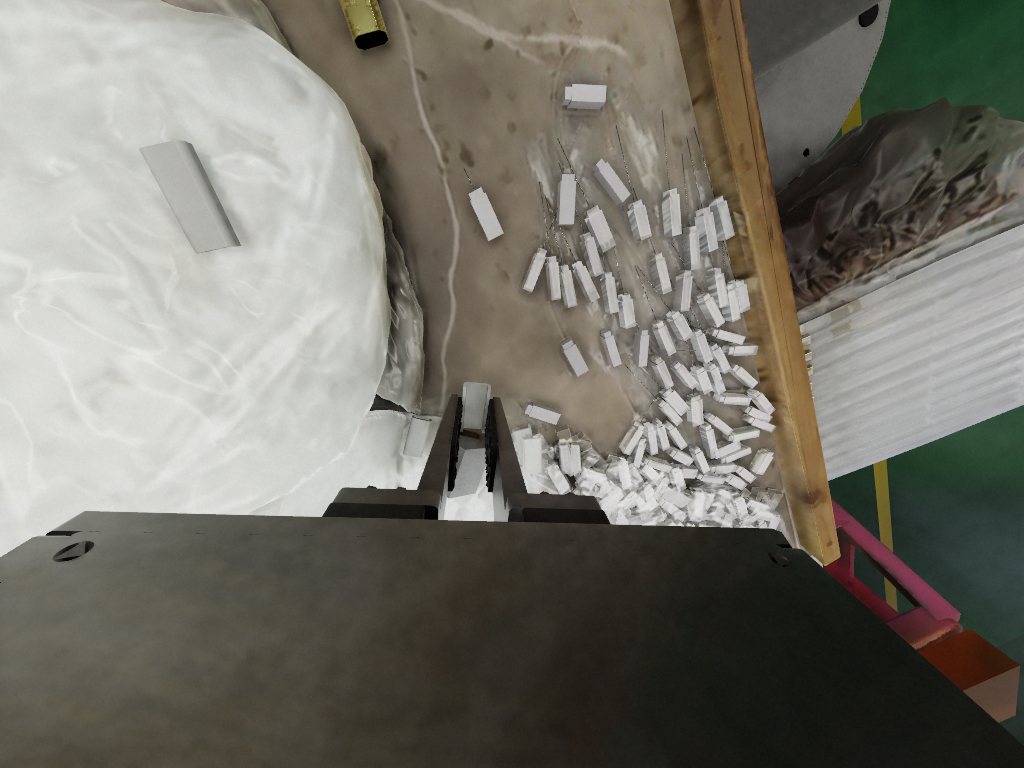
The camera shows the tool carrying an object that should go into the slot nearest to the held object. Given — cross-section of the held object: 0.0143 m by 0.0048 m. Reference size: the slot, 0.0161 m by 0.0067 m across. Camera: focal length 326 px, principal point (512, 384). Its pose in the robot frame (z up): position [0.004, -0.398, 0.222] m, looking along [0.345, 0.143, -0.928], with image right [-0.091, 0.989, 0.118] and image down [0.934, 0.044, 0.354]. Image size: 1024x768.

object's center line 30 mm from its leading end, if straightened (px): (488, 382)
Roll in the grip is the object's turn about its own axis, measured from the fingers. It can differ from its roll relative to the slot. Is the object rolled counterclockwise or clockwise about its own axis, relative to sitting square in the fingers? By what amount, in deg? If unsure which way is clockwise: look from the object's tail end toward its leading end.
0°
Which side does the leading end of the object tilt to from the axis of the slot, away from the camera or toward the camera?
away
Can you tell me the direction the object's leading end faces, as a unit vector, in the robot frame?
[0.97, -0.03, -0.26]
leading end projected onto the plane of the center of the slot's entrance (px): (470, 436)
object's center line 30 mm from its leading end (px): (477, 387)
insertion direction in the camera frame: [-0.33, 0.90, 0.30]
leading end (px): (472, 429)
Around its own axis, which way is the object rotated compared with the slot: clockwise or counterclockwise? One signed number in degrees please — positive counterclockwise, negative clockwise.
0
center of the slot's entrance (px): (466, 433)
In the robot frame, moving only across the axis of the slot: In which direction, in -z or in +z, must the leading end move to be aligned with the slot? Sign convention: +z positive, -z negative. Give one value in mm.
-2.6
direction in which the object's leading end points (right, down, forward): [-0.15, 0.81, 0.57]
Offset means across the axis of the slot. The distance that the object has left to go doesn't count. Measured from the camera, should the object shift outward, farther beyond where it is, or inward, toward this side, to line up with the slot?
Outward
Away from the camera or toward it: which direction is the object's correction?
Away from the camera.
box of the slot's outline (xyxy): [452, 428, 479, 439]
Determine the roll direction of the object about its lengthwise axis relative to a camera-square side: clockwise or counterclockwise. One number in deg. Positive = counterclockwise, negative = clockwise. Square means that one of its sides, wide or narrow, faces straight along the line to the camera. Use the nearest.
2
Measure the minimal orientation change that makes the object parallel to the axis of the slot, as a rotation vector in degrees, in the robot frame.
[-4, -15, -12]
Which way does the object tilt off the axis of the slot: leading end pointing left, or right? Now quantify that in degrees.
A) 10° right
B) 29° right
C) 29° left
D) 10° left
A
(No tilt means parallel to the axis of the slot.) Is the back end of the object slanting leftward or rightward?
It slants leftward.
